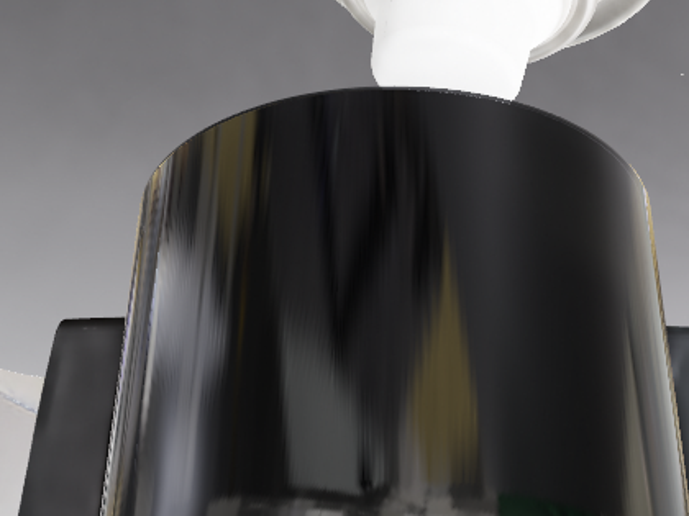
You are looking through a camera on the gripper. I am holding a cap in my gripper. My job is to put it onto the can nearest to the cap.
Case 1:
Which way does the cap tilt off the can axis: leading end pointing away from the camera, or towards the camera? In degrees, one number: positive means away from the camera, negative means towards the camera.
3
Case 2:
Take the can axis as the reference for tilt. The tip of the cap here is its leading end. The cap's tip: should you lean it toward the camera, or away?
toward
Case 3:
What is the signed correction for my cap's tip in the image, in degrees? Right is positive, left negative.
10°
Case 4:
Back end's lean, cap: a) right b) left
a
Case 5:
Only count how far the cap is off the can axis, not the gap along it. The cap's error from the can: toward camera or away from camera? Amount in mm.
Away from camera, 1 mm.
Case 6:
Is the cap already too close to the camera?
No
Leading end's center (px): (393,235)
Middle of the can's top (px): (443,80)
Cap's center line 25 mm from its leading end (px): (393,471)
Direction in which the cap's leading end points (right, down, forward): [0.02, -0.82, 0.58]
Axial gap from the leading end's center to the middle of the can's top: 21 mm
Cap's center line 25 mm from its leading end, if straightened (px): (345,469)
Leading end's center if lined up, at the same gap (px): (413,237)
